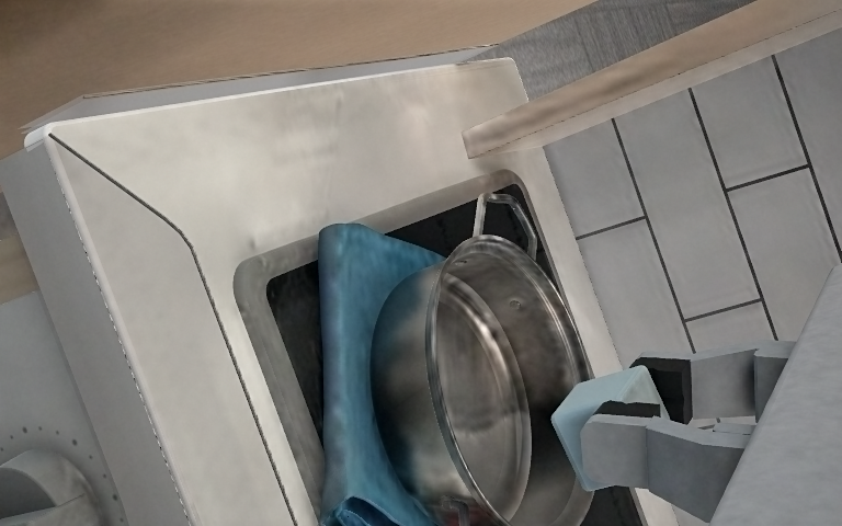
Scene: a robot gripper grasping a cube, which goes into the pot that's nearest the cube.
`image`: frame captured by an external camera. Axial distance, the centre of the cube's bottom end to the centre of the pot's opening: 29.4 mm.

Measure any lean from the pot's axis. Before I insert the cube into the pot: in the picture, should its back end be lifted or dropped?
Dropped

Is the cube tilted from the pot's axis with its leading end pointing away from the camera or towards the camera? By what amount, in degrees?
0°

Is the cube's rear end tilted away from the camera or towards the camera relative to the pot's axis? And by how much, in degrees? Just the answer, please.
0°

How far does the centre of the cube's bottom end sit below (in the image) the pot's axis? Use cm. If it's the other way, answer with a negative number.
1.90

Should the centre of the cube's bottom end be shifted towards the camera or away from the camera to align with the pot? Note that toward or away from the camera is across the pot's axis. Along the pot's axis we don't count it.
away

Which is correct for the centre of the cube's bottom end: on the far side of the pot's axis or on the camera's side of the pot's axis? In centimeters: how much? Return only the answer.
camera's side, 2.83 cm

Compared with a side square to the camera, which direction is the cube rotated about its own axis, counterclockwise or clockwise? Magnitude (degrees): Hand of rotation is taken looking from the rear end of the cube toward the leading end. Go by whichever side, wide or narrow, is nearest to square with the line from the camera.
counterclockwise, 20°
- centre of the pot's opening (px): (523, 385)
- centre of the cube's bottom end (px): (578, 437)
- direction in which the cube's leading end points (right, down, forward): [-0.79, 0.30, 0.53]
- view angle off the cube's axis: 63°
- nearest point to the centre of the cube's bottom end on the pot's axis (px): (604, 364)
